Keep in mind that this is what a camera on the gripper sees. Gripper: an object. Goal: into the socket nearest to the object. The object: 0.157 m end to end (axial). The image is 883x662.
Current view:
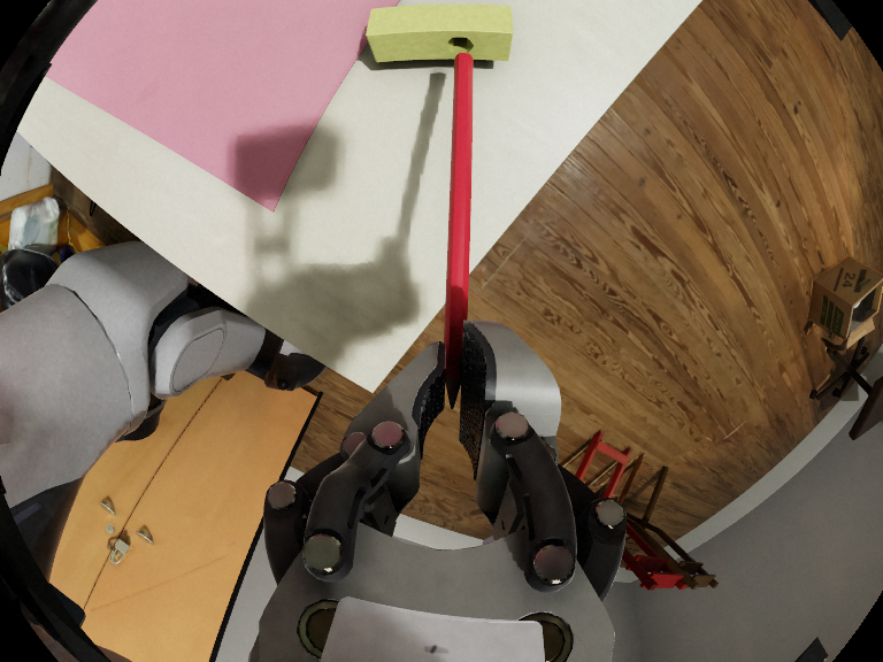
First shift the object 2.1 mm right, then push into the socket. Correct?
Not yet. That move goes the wrong way. Move the object 2.1 mm left. Then slide it straight in.

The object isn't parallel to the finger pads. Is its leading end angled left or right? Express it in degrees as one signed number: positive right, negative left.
1

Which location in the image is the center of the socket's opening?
(459, 45)

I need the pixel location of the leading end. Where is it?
(463, 58)

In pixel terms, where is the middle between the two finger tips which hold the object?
(454, 346)

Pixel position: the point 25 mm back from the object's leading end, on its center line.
(463, 97)

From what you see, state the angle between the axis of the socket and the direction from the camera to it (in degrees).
47

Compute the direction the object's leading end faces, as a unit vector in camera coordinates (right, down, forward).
[0.04, -1.00, -0.03]

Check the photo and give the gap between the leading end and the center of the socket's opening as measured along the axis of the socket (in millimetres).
10.2

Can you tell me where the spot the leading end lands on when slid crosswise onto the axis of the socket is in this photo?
(459, 60)
